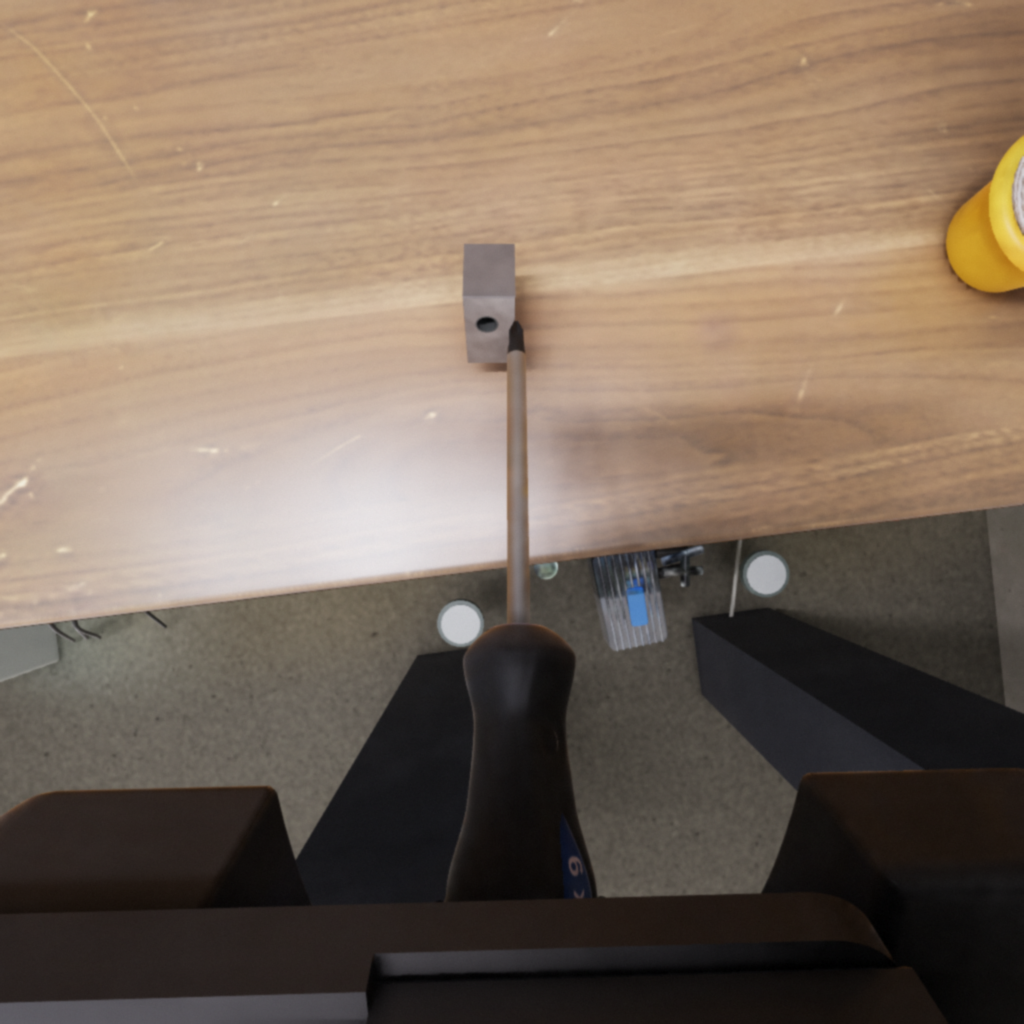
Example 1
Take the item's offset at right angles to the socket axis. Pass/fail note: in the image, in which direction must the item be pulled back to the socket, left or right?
Left

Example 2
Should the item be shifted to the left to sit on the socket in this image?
Yes

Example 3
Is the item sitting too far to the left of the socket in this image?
No

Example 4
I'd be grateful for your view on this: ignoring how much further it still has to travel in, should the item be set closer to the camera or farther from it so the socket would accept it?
farther
